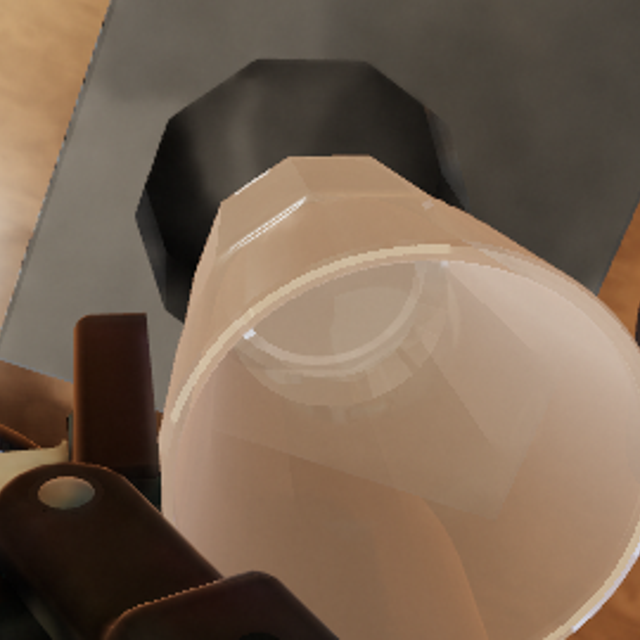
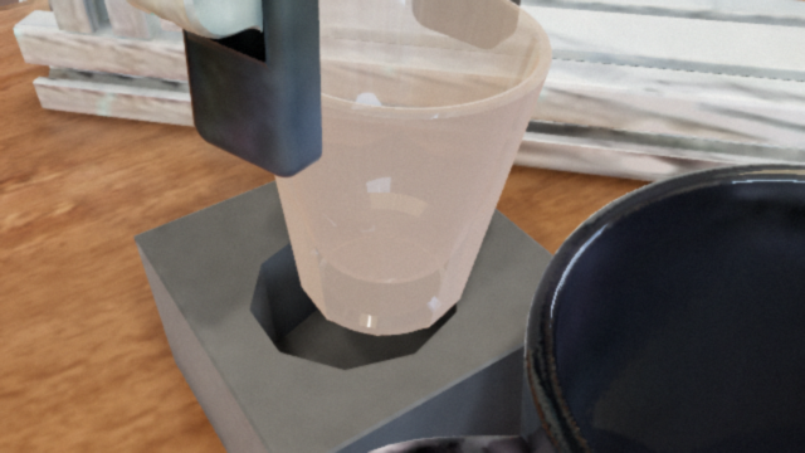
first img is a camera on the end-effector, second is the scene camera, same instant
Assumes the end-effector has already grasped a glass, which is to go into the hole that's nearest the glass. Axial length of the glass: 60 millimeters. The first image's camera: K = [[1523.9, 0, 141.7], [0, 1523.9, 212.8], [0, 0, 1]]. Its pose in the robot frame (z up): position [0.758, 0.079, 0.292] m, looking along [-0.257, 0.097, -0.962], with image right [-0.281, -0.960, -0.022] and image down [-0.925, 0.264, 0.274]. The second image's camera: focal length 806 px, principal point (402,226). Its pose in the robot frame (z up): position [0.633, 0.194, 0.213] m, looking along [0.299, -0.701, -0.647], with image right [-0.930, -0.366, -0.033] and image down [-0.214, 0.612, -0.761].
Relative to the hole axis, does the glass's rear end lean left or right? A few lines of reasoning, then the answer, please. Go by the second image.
Leading end at (382,279)
50 mm back along its center line: (395,80)
If it were straight, that would be at (368,81)
The difference has a component of 27.1 px right
At about 5.5 px/mm, that's 27.1 / 5.5 = 4.9 mm
Its rear end leans asin(4.9 / 50) = 6° that way, so its leading end points left
Answer: Right
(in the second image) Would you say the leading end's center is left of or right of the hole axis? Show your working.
Leading end at (382,279), hole at (355,286)
Gap along the axis ≈ 4.0 mm
Pushed straight in, it lands at (383,292)
Its miss has a component of 27.1 px right
Scale that way ≈ 4.43 px/mm
Offset = 27.1 / 4.43 = 6.1 mm
Answer: Right
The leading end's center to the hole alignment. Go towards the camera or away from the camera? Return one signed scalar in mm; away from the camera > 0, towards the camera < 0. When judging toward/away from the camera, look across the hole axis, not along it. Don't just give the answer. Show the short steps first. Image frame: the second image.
The second image: leading end at (382,279), hole at (355,286)
The first image: leading end at (321,269), hole at (304,219)
Let g be the gap along the axis, d the offset away from the second image's camera, and s the offset to the right in the second image
s ≈ 6.1 mm
In the second image it looks 1.0 mm out along the axis: 0.71 g + 0.7 d - 0.02 s = 1.0
In the first image it looks 0.4 mm across the axis (right is positive): 0.9 d + 0.44 s = 0.4
Solving: g = 4.1 mm, d = -2.5 mm
Answer: 2.5
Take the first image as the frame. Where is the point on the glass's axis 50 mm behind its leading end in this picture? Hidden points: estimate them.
(393,440)
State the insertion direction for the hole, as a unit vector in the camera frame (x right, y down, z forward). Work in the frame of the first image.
[0.02, -0.27, 0.96]
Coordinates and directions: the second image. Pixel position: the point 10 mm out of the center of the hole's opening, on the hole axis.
(352,254)
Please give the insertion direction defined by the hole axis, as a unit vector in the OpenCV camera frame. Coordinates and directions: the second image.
[0.03, 0.76, 0.65]
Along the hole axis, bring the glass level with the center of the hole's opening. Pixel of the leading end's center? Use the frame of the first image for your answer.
(319,260)
